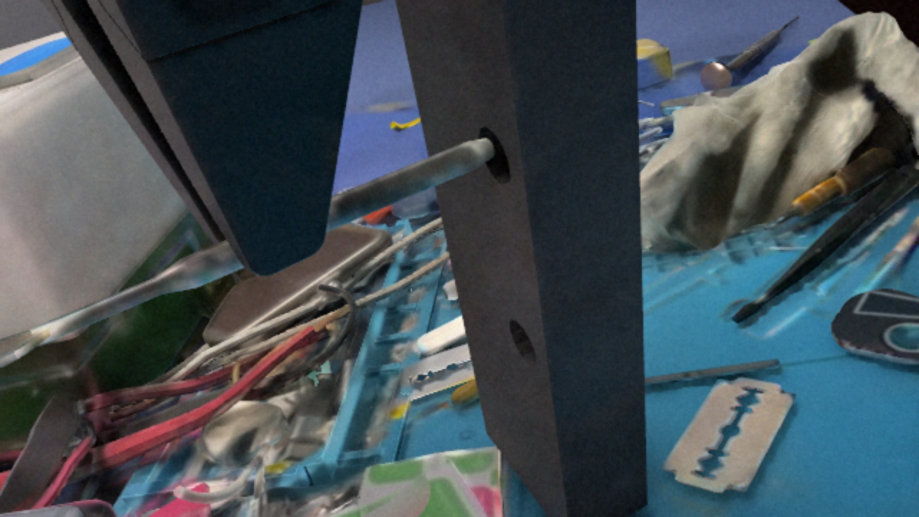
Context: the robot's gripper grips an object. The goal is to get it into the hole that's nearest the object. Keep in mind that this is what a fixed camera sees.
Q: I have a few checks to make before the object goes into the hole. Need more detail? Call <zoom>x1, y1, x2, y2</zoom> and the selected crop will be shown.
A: <zoom>340, 40, 540, 240</zoom>
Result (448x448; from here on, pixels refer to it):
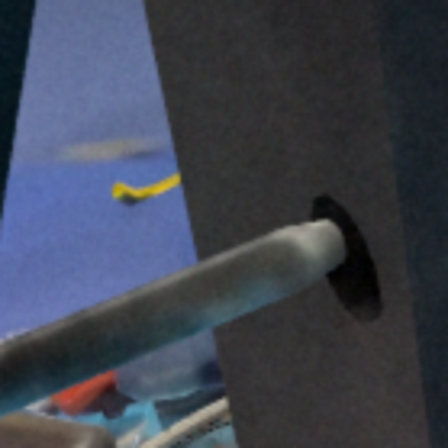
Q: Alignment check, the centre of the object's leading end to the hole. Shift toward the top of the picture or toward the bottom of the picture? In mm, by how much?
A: 1.7 mm down
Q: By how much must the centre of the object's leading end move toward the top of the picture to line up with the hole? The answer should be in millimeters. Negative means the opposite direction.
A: -1.7
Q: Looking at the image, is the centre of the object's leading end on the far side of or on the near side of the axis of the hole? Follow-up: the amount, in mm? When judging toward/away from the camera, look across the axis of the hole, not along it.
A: 1.5 mm to the near side
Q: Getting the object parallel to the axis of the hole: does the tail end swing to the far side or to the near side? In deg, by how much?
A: 12° to the far side
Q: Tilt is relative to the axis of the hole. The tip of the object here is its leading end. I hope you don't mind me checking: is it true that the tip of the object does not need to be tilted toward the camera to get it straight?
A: No
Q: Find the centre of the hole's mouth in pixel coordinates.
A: [345, 260]
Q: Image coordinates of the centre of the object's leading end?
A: [331, 241]
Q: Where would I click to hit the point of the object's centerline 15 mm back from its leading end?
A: [166, 316]
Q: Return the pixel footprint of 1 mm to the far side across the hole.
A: 4.8
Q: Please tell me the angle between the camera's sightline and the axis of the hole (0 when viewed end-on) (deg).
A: 69
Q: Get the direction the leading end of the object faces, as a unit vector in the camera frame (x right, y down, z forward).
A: [0.78, -0.41, 0.47]
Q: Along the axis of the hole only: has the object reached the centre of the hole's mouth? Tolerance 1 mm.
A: Yes
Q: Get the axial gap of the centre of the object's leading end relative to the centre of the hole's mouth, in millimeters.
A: 1.0
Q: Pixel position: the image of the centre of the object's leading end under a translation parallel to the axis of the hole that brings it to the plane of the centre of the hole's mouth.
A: [343, 236]
